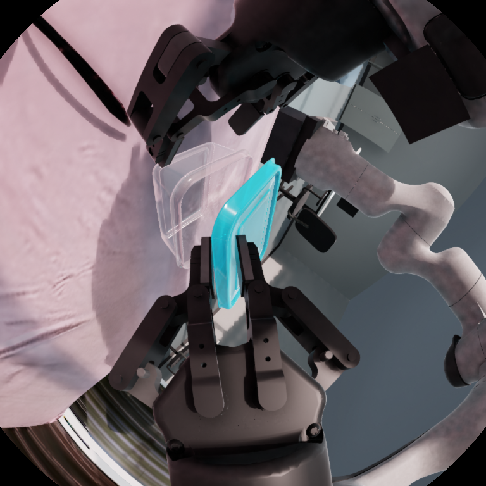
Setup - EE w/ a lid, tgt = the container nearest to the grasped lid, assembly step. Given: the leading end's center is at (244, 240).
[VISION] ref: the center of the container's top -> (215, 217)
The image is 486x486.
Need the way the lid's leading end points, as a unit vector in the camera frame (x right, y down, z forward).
[-0.88, -0.38, 0.27]
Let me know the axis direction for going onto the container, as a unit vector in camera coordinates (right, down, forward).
[-0.76, -0.60, 0.25]
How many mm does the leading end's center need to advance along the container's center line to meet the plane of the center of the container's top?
43 mm
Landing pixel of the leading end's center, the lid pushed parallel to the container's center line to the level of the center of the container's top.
(213, 216)
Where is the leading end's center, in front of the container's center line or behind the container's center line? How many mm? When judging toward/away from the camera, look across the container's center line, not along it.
Unclear from this view: somewhere between 15 mm in front and 4 mm in front. I'd look again from closer, or from another side.
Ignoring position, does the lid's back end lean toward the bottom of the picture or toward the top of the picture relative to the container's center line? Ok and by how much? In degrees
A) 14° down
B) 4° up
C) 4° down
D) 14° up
D
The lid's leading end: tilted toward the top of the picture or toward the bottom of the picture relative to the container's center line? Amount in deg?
14° down
